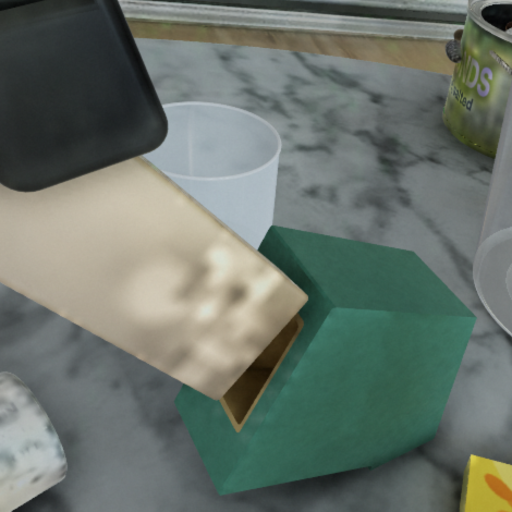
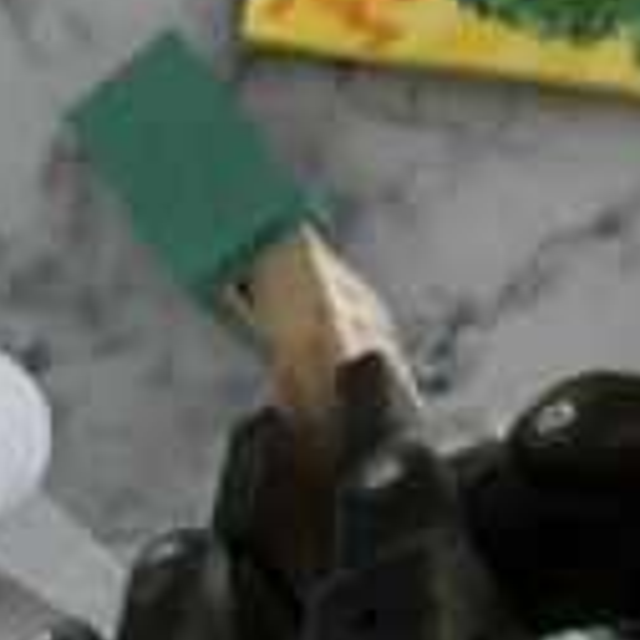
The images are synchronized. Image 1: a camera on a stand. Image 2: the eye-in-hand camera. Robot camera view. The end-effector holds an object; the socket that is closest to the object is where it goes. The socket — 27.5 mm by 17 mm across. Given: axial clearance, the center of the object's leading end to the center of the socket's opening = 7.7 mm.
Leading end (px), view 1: [250, 332]
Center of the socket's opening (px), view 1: [250, 349]
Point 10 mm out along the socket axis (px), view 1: [208, 349]
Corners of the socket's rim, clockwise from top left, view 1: [262, 273], [299, 326], [239, 426], [208, 369]
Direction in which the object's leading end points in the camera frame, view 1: [0.49, 0.55, 0.68]
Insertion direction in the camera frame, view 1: [0.64, 0.12, 0.76]
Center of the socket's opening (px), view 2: [283, 290]
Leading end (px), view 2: [313, 282]
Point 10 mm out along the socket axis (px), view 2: [310, 327]
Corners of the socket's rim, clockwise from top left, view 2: [223, 290], [297, 233], [336, 289], [271, 339]
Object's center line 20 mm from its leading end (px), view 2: [337, 355]
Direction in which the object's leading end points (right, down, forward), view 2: [-0.19, -0.73, 0.66]
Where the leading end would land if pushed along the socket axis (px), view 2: [291, 253]
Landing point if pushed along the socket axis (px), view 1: [282, 333]

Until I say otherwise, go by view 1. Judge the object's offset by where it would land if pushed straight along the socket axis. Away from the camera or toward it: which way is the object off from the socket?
toward

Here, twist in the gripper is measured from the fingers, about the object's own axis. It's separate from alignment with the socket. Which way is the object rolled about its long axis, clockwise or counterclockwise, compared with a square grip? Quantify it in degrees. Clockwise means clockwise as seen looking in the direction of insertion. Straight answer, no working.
Counterclockwise, 8 degrees

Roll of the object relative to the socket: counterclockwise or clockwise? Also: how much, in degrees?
Counterclockwise, 11 degrees

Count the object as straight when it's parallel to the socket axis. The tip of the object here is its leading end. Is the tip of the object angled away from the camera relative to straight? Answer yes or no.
yes

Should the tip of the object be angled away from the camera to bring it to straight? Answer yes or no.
no

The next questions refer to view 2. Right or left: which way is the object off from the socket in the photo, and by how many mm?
Right, 5.4 mm
